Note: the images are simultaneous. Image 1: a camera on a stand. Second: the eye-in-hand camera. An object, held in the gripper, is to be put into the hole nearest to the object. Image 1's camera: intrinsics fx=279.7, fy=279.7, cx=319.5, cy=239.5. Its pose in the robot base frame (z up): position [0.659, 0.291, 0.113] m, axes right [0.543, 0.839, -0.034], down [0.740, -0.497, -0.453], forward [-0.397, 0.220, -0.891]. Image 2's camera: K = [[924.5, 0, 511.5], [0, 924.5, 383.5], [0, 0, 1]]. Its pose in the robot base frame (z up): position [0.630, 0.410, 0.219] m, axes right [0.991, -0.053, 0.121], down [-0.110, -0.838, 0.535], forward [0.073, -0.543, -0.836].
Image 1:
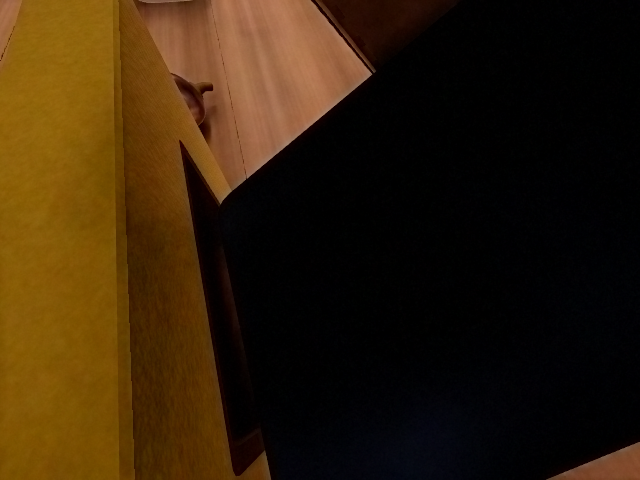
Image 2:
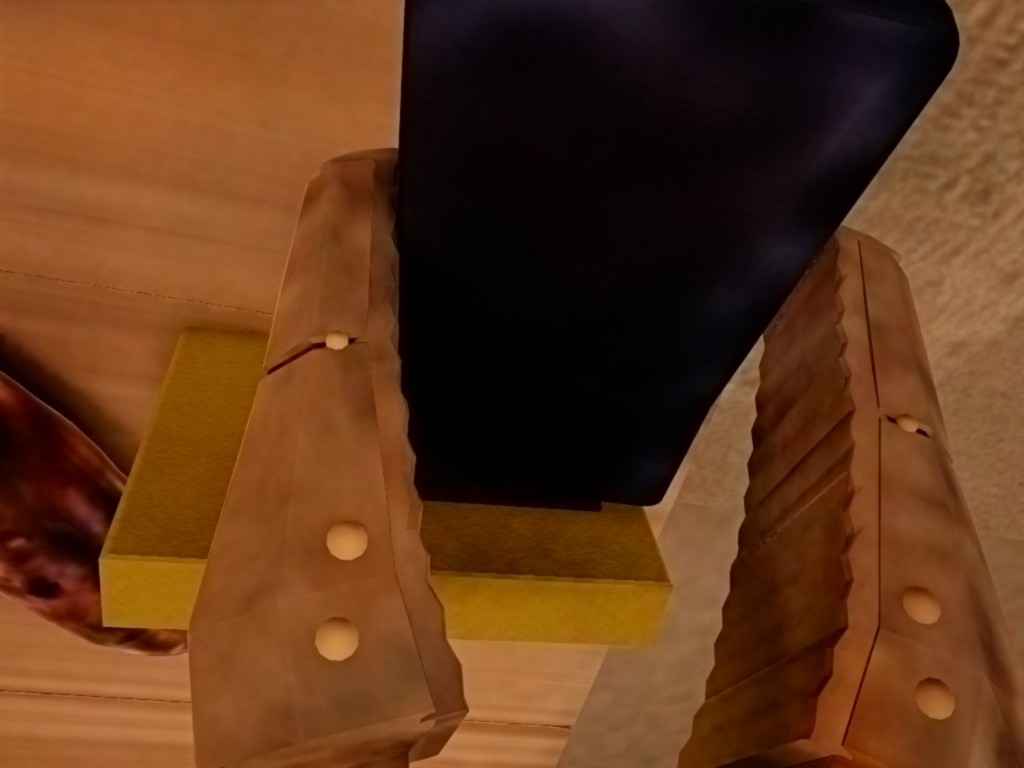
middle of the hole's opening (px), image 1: x=230, y=288
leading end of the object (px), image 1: x=287, y=337
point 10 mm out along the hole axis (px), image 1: x=269, y=275
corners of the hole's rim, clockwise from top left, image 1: x=183, y=151, x=228, y=222, x=275, y=420, x=233, y=449
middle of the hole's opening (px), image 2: x=445, y=450
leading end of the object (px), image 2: x=530, y=435
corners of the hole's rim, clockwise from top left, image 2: x=312, y=399, x=562, y=420, x=587, y=505, x=303, y=487
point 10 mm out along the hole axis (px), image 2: x=451, y=415
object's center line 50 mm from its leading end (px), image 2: x=573, y=302
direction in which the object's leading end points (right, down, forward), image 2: [-0.14, 0.52, 0.84]
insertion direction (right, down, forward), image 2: [-0.18, 0.84, 0.51]
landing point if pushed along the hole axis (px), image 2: x=520, y=474
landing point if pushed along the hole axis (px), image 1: x=235, y=356

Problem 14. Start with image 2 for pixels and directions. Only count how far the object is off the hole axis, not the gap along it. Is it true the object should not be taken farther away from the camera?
No

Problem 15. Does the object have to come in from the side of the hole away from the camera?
No

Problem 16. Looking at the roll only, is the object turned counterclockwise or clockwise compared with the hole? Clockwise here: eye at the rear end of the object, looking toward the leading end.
clockwise

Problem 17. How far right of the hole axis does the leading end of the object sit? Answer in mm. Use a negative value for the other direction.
+18

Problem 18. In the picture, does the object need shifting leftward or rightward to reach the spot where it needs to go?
It needs shifting leftward.

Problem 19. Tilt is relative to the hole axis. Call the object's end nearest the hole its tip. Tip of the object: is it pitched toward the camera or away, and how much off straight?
Away, 26.7°

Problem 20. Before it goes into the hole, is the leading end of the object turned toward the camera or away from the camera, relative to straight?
away

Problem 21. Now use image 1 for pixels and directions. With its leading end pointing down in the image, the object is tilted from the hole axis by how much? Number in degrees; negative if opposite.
+11.7

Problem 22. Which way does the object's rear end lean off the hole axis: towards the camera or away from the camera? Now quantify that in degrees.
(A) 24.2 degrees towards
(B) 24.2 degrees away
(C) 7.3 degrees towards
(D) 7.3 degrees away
A

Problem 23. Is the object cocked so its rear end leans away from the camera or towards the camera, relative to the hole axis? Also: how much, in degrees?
towards, 24.2 degrees
